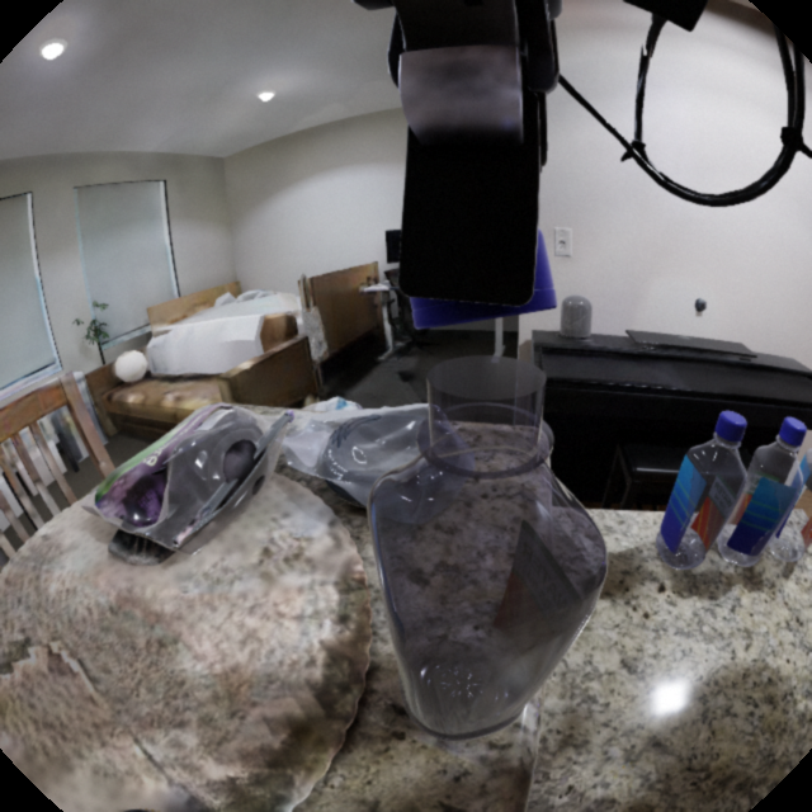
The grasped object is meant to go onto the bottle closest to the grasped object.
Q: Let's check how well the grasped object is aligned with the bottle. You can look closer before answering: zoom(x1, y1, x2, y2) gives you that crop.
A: zoom(370, 240, 620, 490)
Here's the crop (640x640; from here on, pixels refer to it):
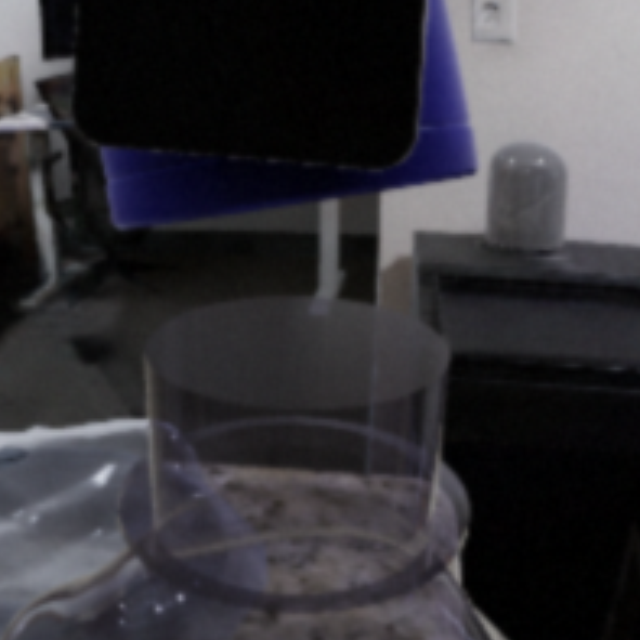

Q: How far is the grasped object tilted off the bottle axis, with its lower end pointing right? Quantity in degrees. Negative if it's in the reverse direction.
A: 9

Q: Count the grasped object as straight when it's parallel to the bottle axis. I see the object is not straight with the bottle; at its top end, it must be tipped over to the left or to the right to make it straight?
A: It must be tipped to the right.

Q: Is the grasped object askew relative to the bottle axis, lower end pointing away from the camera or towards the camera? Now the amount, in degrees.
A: 11 degrees towards

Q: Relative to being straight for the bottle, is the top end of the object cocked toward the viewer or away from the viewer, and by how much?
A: Away from the viewer, 11°

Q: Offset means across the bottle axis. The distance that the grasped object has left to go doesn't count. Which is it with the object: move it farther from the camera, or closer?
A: Move it closer to the camera, 4 mm.

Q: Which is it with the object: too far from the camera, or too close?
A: Too far from the camera, 4 mm.
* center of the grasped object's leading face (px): [296, 198]
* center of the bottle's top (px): [297, 344]
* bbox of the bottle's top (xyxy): [143, 296, 449, 410]
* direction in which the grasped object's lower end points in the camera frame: [0.19, 0.96, 0.23]
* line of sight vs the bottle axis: 69 degrees
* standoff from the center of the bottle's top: 11 mm
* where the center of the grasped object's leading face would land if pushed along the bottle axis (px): [296, 326]
